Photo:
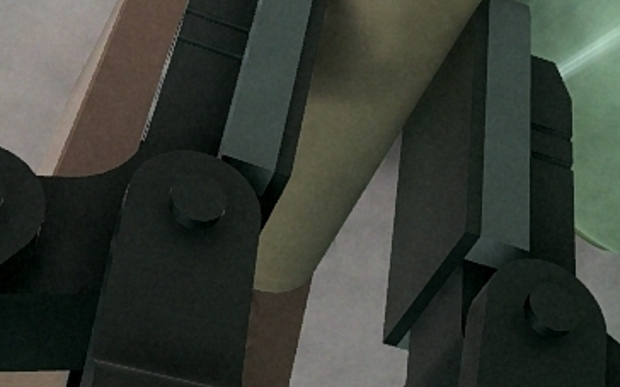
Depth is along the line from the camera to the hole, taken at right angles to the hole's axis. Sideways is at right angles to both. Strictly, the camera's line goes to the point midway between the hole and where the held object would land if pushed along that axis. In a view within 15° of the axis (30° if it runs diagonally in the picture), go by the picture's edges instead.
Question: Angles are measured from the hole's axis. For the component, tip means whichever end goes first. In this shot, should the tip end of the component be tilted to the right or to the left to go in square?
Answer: It should be tilted to the left.
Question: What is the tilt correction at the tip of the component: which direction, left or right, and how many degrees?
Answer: Left, 6.6°
